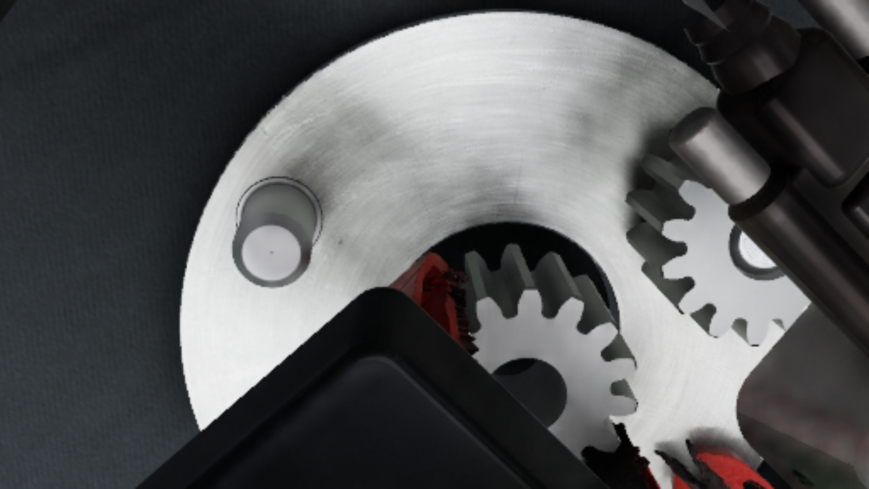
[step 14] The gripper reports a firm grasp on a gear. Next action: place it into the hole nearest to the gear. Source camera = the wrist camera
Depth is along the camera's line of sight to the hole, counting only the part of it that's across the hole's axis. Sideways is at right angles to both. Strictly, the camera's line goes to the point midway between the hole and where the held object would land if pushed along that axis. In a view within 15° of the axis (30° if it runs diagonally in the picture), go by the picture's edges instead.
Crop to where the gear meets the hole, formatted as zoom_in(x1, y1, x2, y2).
zoom_in(180, 29, 640, 489)
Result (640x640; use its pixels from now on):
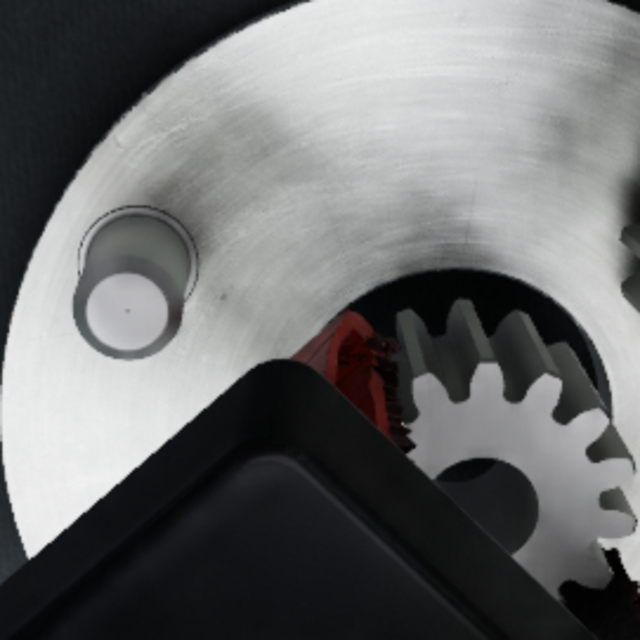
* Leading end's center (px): (455, 435)
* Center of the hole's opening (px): (449, 428)
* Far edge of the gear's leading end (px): (505, 553)
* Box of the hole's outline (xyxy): [288, 270, 609, 575]
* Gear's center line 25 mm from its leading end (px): (479, 509)
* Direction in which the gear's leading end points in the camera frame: [-0.06, -0.30, 0.95]
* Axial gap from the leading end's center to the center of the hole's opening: 10.5 mm
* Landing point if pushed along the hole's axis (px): (445, 410)

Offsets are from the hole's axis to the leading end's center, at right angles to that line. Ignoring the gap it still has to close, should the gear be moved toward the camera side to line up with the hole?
No

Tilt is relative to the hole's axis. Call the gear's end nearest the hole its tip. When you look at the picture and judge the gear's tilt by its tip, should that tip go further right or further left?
The tip should go further left.

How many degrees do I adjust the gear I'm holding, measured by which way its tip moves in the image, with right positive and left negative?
-2°
